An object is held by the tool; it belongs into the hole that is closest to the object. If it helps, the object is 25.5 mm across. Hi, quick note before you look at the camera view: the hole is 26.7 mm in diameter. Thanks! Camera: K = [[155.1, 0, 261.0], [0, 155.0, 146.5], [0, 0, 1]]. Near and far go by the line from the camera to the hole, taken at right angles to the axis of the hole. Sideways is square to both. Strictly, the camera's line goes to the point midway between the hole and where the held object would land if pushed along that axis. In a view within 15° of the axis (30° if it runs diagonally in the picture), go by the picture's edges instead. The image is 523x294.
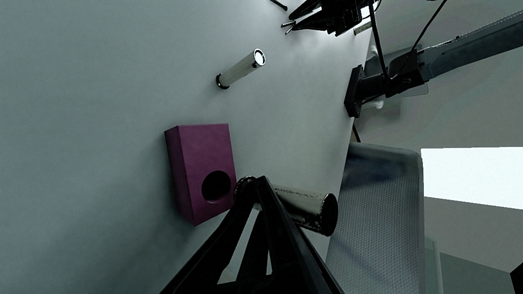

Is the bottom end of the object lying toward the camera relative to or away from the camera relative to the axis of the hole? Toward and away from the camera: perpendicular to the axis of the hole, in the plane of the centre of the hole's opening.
away
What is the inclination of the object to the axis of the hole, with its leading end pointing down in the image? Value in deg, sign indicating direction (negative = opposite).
0
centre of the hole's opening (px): [217, 186]
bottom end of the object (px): [246, 192]
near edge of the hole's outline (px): [202, 182]
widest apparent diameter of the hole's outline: 34 px
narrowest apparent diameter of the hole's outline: 28 px
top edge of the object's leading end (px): [251, 176]
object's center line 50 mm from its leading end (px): [303, 207]
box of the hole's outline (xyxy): [201, 170, 230, 203]
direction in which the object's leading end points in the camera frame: [-0.69, 0.04, 0.72]
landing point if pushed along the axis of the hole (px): [230, 187]
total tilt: 0 degrees
